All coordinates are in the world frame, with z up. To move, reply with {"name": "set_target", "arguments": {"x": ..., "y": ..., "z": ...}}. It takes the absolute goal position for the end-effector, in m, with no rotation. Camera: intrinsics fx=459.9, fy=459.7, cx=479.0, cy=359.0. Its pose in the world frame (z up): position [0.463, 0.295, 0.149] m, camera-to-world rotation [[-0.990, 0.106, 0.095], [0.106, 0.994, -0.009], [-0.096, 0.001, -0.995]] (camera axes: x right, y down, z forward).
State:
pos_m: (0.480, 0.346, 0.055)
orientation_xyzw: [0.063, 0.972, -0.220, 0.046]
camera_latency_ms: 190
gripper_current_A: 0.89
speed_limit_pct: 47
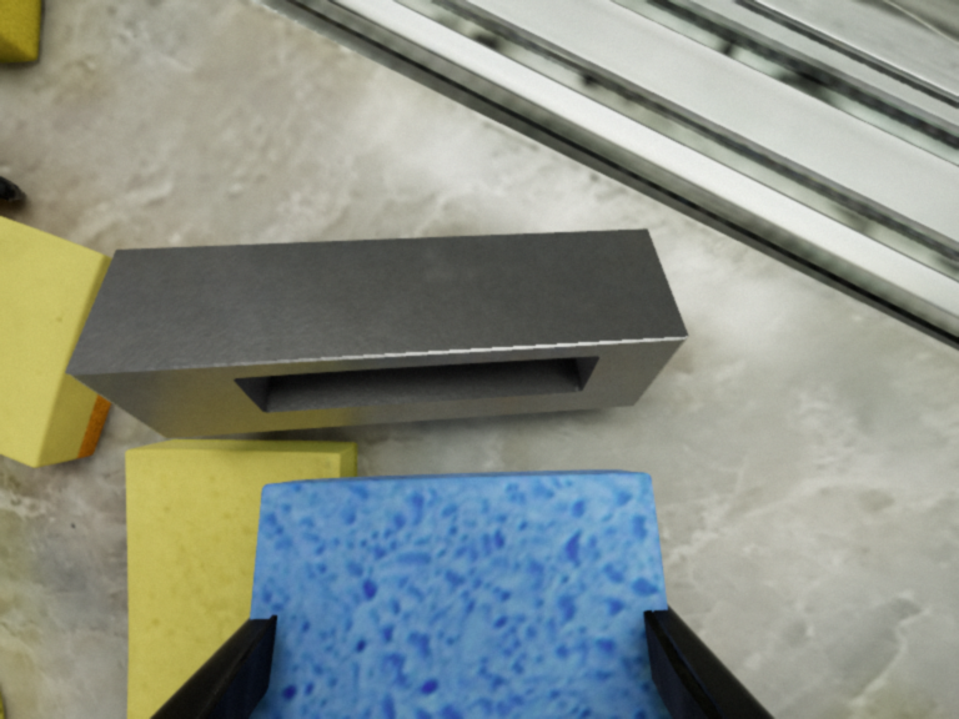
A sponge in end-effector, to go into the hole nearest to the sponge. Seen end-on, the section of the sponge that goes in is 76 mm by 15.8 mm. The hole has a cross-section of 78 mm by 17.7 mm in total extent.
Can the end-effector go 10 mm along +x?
{"name": "set_target", "arguments": {"x": 0.490, "y": 0.346, "z": 0.055}}
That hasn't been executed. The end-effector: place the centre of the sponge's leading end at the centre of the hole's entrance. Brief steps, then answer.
Now at (0.480, 0.346, 0.055)
Move by (0.007, -0.019, -0.008)
x: 0.480 + 0.007 = 0.487
y: 0.346 - 0.019 = 0.327
z: 0.055 - 0.008 = 0.047
Answer: {"name": "set_target", "arguments": {"x": 0.487, "y": 0.327, "z": 0.047}}
